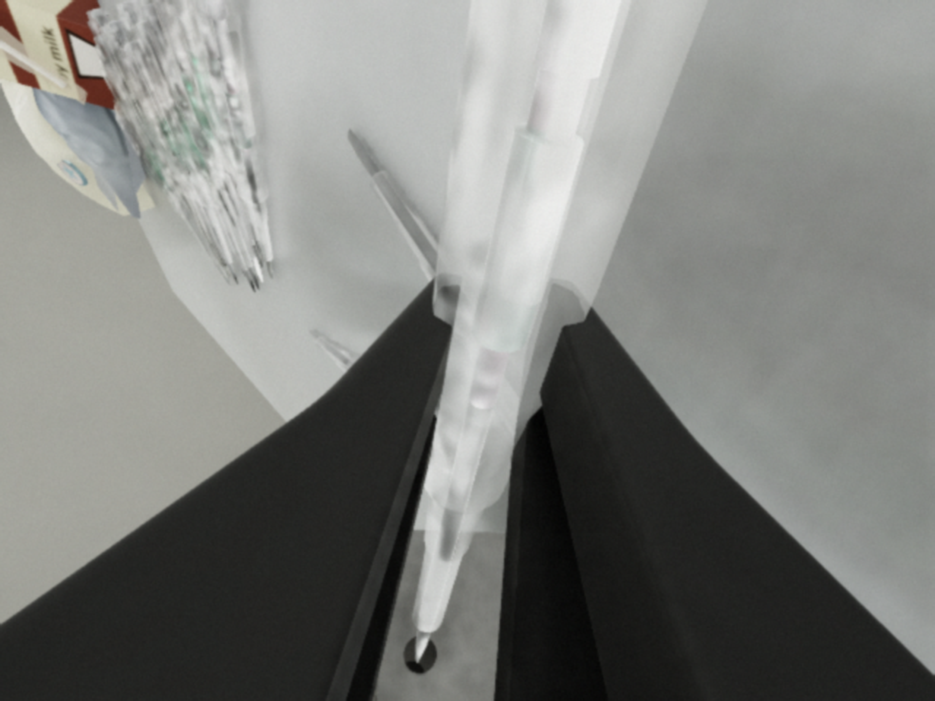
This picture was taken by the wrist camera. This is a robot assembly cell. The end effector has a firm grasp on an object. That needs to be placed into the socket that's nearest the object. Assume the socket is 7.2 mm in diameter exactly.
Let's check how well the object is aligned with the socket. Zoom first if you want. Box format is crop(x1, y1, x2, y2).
crop(340, 550, 490, 700)
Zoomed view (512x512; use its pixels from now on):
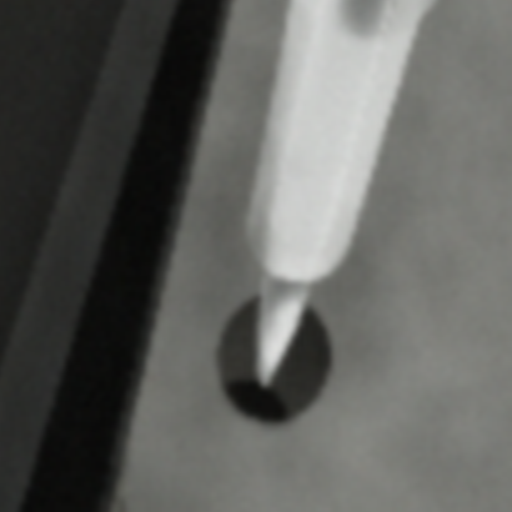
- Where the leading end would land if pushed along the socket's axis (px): (266, 356)
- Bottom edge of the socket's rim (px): (271, 423)
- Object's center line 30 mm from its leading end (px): (328, 112)
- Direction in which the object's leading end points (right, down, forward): [-0.16, 0.76, 0.62]

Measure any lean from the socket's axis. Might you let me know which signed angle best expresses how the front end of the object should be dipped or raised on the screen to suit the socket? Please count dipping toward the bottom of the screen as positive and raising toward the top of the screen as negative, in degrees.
-13.1°
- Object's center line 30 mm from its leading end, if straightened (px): (307, 250)
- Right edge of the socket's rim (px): (331, 358)
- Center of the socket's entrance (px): (274, 356)
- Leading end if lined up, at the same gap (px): (276, 350)
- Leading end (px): (268, 350)
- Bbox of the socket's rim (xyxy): [216, 293, 331, 422]
